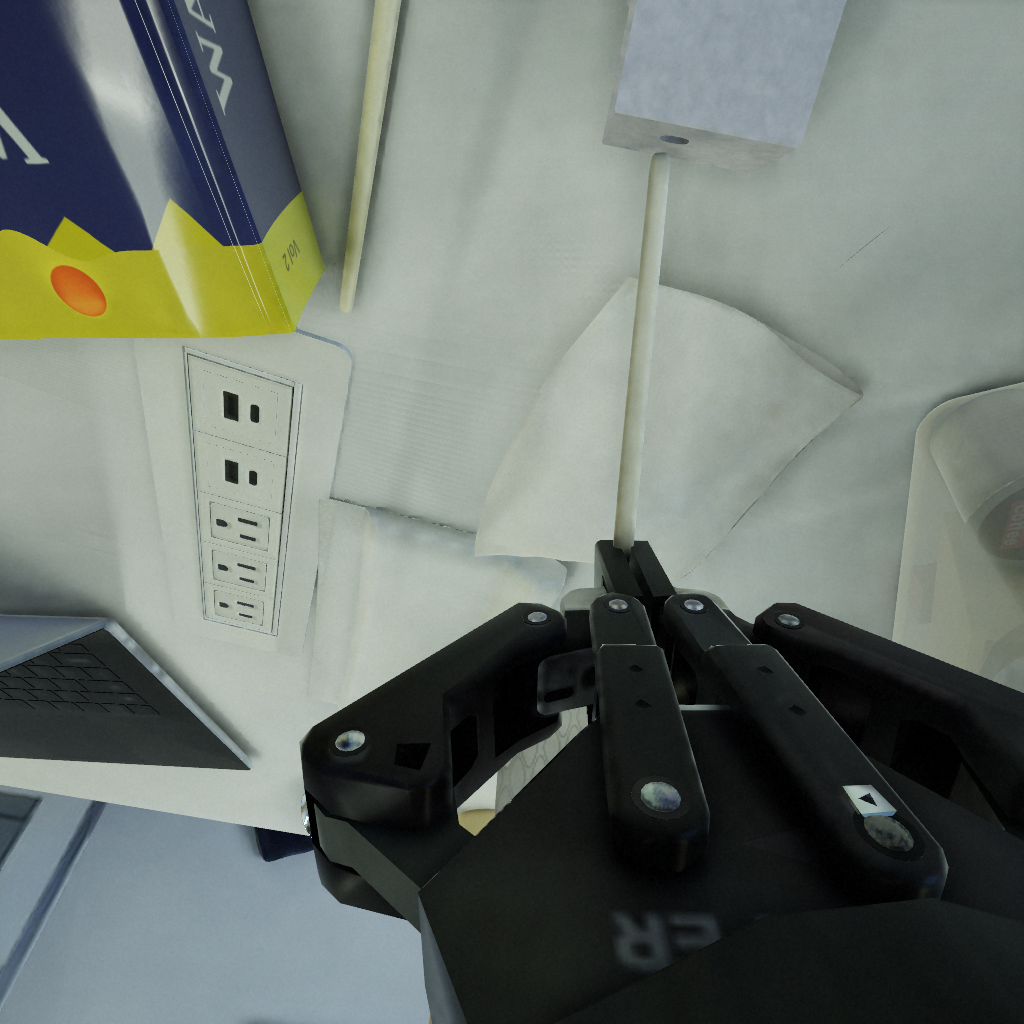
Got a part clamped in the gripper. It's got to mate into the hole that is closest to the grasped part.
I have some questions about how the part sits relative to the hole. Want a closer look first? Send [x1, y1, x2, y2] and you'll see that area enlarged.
[570, 100, 740, 270]
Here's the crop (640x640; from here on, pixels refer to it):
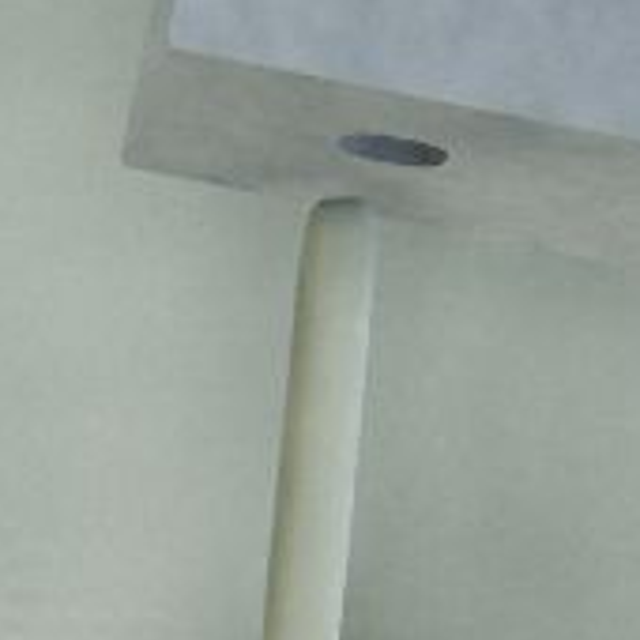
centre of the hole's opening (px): [392, 150]
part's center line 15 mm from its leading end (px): [314, 495]
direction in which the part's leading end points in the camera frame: [0.00, -0.90, -0.43]
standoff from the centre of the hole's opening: 2 mm
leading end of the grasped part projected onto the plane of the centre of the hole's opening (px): [350, 166]
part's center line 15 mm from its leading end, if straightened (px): [272, 490]
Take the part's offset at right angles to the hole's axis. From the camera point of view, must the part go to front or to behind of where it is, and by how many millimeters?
To front, 5 mm
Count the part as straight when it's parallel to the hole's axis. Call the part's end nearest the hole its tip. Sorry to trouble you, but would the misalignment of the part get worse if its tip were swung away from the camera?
No
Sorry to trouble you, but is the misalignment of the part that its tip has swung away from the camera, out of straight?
No
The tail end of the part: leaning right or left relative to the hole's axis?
right
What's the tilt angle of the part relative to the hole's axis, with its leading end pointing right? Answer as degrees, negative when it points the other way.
-9
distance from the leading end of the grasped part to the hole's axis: 5 mm
